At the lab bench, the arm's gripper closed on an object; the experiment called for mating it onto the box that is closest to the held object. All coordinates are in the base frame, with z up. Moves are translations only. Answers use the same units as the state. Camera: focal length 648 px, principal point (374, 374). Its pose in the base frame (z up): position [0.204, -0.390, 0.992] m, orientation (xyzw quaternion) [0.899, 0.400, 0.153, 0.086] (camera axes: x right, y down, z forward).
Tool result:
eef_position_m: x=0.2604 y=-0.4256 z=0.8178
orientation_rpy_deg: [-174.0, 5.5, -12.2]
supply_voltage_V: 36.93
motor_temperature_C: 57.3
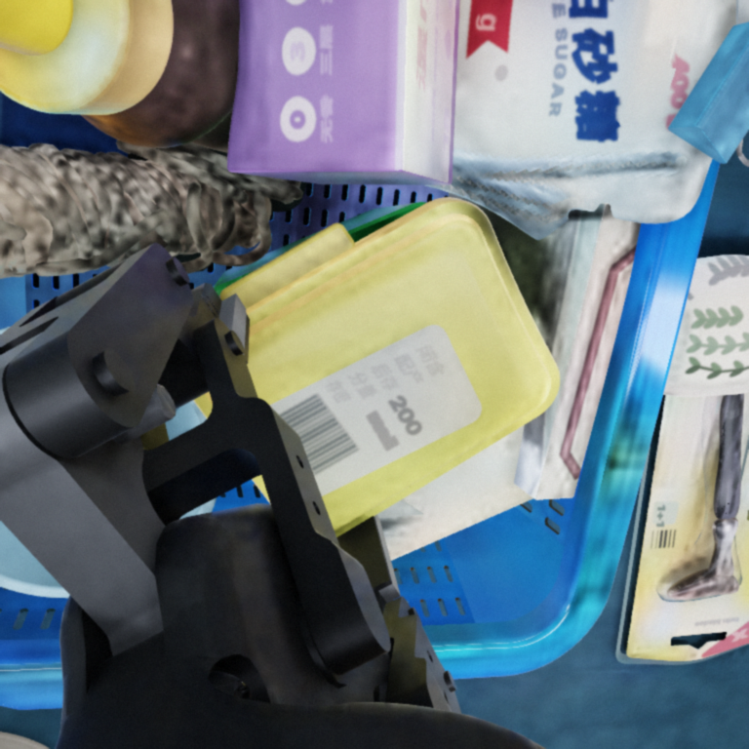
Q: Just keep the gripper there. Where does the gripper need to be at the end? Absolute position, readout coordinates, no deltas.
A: x=0.2604 y=-0.4256 z=0.8178
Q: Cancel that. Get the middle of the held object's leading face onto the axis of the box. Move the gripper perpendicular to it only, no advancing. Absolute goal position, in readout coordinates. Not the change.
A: x=0.2617 y=-0.4254 z=0.8178
